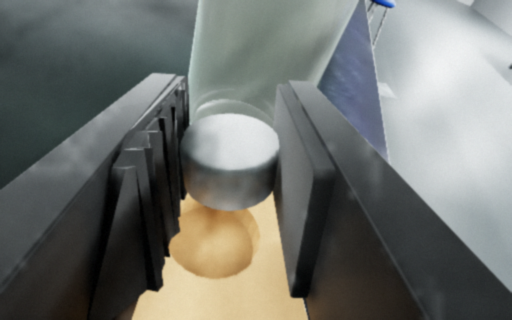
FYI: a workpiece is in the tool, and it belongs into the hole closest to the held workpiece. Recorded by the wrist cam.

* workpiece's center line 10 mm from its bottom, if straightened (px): x=238, y=153
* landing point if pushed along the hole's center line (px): x=216, y=219
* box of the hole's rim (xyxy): [164, 193, 260, 278]

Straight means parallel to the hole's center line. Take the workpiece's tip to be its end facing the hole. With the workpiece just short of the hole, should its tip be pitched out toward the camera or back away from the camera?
Back away from the camera
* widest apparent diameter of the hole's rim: 96 px
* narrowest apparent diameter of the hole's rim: 85 px

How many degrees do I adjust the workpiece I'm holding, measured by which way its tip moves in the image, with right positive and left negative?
-13.0°
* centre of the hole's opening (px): x=214, y=231
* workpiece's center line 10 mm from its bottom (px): x=230, y=149
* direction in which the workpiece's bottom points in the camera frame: [-0.07, 0.78, 0.62]
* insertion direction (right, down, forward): [-0.28, 0.69, 0.67]

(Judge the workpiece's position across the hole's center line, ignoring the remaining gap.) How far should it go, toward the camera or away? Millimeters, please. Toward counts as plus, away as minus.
+4 mm

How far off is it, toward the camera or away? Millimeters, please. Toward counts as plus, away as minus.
-4 mm
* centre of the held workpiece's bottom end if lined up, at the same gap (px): x=229, y=191
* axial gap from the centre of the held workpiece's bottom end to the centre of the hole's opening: 20 mm
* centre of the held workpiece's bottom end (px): x=229, y=179
